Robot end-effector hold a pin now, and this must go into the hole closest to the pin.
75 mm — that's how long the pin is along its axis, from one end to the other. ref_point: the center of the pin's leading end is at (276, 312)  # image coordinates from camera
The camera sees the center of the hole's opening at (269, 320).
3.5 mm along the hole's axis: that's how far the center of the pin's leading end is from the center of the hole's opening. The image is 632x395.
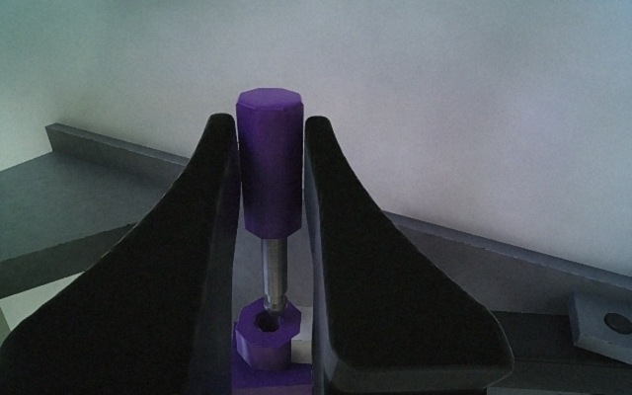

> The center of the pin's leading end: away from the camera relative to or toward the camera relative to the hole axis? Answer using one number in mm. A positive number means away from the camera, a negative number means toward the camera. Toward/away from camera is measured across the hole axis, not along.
0.2
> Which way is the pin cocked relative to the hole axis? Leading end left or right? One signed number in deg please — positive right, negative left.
0.4
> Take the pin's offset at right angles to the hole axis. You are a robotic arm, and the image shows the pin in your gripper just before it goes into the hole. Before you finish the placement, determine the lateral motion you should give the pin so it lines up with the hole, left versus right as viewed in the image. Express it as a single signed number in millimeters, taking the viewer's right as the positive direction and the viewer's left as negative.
-2.2 mm
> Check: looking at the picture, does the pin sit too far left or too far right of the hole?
Too far right
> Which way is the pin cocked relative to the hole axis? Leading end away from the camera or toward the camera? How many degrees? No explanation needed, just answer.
Away, 2.2°
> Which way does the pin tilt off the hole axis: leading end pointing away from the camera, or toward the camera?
Away
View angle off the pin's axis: 41.6°
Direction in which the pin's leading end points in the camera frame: [-0.03, 0.85, 0.53]
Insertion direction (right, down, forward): [-0.04, 0.87, 0.49]
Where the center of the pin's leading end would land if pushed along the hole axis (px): (276, 320)
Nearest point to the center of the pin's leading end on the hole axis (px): (269, 313)
